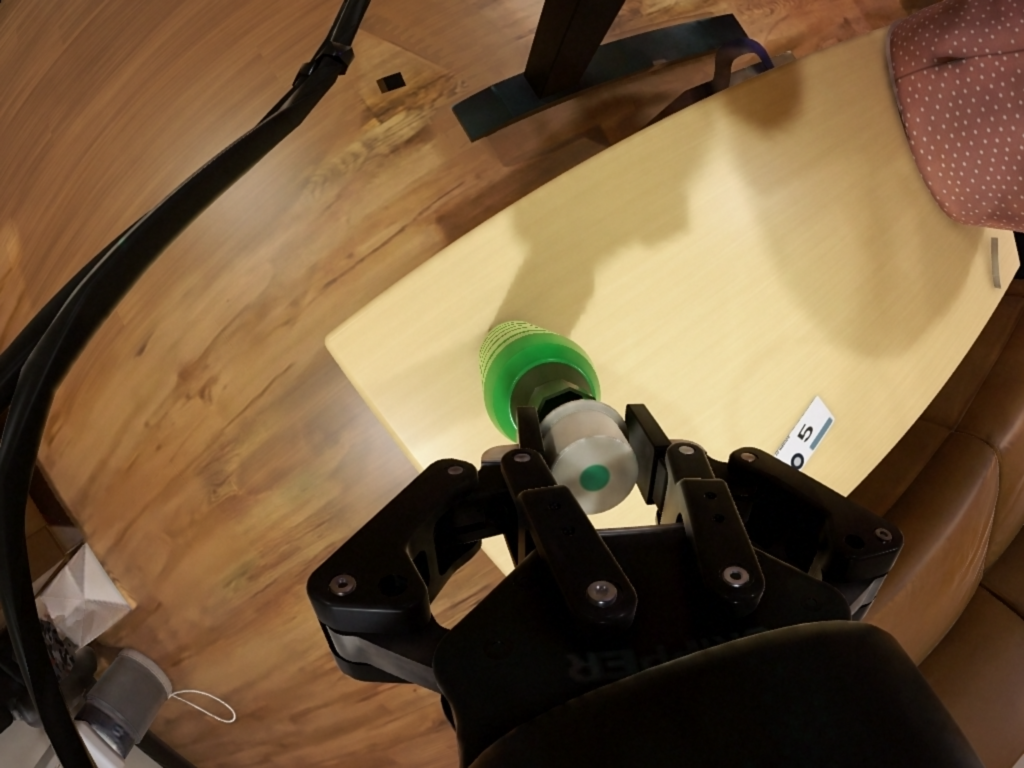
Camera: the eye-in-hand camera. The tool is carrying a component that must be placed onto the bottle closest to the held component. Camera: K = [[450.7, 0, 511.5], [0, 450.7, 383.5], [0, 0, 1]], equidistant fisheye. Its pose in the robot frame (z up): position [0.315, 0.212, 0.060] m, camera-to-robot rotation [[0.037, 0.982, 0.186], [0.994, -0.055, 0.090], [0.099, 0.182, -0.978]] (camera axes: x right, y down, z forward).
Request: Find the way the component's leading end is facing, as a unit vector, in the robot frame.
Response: [-0.16, 0.04, -0.99]

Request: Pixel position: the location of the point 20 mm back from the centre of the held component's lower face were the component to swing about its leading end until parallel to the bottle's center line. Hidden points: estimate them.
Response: (595, 463)

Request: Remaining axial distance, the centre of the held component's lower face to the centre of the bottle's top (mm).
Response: 14 mm

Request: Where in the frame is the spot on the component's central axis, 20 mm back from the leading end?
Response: (593, 472)

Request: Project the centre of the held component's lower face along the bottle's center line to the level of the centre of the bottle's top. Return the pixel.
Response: (572, 433)

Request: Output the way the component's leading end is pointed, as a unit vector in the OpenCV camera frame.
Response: [-0.06, -0.34, 0.94]

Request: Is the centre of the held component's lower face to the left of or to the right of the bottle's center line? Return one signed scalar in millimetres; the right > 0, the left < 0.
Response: +2

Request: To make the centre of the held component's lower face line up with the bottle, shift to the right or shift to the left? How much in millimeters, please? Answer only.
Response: left, 2 mm

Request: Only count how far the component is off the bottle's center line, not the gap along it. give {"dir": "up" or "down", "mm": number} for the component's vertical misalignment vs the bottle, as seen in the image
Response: {"dir": "down", "mm": 4}

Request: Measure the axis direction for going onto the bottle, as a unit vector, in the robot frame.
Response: [0.00, 0.00, -1.00]

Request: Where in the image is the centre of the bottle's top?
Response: (567, 423)

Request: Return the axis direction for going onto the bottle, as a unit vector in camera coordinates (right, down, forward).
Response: [-0.10, -0.18, 0.98]

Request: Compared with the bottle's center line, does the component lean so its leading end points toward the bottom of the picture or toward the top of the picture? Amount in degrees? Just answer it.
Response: up, 9°

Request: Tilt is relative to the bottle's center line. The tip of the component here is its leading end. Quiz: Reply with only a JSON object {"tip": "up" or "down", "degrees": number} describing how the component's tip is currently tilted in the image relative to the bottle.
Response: {"tip": "up", "degrees": 9}

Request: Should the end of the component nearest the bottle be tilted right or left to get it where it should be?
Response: left

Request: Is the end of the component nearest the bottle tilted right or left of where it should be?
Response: right

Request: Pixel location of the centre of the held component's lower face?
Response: (580, 444)
